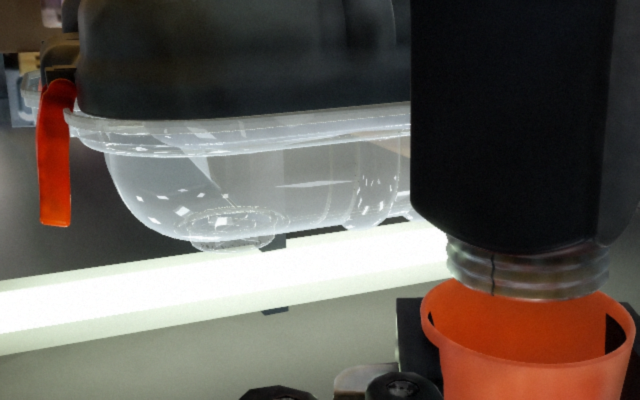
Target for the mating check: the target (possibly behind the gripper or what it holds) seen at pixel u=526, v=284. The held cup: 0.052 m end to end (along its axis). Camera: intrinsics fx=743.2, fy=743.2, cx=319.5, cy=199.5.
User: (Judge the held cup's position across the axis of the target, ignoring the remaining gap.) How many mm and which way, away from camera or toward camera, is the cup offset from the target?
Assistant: 3.1 mm toward the camera.

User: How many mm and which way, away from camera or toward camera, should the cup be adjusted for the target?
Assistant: 3.1 mm away from the camera.

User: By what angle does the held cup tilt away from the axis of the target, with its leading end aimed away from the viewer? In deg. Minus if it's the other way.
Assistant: -2.1

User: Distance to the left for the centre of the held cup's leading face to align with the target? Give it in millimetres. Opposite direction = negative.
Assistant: 0.0

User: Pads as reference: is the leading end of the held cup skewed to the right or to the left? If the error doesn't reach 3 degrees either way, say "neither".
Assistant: neither

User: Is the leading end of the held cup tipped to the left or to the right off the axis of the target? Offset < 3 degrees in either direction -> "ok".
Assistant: ok
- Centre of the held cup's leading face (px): (524, 310)
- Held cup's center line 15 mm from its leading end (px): (520, 377)
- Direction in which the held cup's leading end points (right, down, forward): [-0.03, -0.95, -0.30]
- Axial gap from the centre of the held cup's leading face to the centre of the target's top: 4.0 mm
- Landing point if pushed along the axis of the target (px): (525, 290)
